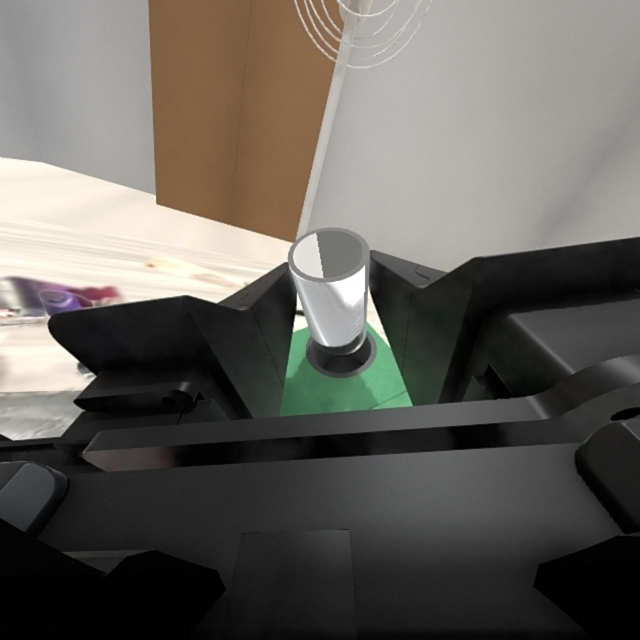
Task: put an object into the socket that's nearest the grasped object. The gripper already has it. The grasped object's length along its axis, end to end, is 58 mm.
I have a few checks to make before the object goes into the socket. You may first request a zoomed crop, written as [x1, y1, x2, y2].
[260, 220, 460, 420]
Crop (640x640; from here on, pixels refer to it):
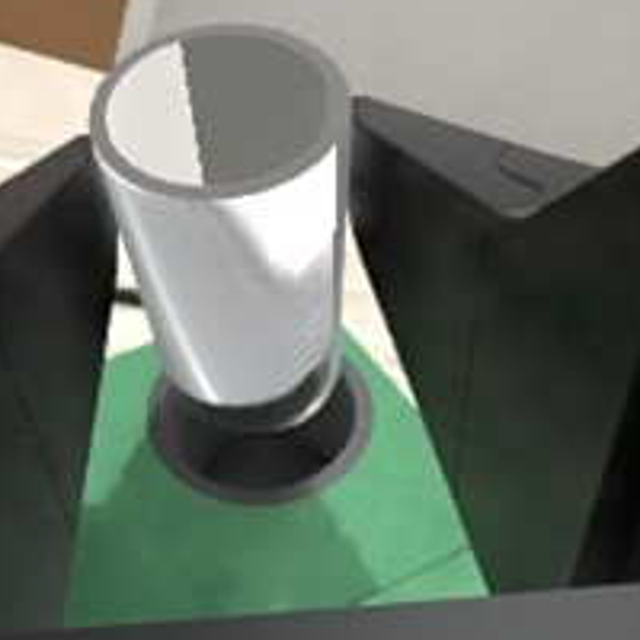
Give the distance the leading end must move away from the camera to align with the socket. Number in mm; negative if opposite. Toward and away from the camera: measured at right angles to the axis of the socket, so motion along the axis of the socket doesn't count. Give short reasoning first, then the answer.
Leading end at [248, 354], socket at [255, 405]
Gap along the axis ≈ 11.4 mm
Pushed straight in, it lands at [254, 394]
Its miss has a component of 11.7 px away from the camera
Scale that way ≈ 3.84 px/mm
Offset = 11.7 / 3.84 = 3.0 mm
Answer: -3.0
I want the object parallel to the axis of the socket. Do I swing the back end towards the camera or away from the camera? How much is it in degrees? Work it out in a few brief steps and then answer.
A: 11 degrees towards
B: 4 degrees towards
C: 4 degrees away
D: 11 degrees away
If it were straight, the object would be seen about 45° from end-on
It's seen about 34° from end-on
Its back end leans 45 - 34 = 11° towards the camera, so its leading end points away from the camera
Answer: D
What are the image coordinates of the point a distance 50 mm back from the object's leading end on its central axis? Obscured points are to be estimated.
[221, 150]
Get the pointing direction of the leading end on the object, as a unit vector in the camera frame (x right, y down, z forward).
[0.14, 0.59, 0.80]
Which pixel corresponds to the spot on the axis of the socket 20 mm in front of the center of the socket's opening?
[246, 332]
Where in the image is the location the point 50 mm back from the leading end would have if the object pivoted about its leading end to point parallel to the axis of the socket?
[216, 110]
